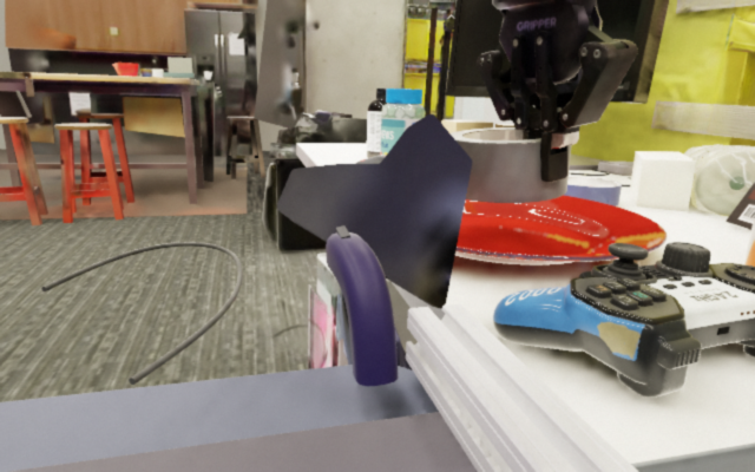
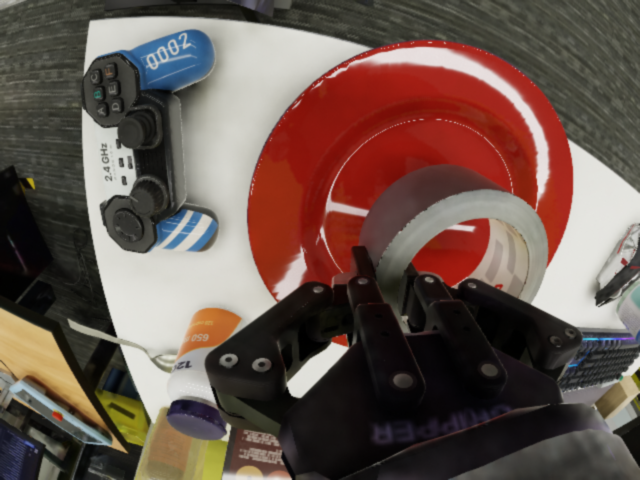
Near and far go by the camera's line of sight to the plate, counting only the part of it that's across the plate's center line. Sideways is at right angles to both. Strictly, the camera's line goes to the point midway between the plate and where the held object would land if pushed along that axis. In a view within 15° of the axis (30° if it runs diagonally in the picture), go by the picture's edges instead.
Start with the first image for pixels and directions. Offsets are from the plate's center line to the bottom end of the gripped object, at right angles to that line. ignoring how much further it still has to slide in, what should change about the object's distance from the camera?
make it farther

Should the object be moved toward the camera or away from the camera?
away from the camera

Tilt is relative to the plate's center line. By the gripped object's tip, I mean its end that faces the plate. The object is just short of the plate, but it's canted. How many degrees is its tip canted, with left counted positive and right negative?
-4°

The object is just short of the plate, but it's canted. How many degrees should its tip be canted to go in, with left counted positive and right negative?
+4°

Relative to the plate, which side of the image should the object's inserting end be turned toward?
Left

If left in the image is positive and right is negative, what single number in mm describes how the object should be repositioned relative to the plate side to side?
-2.5 mm

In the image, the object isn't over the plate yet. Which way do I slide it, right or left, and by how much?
Right, 2.5 mm

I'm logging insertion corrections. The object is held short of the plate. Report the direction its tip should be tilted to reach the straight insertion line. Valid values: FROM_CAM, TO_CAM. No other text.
TO_CAM
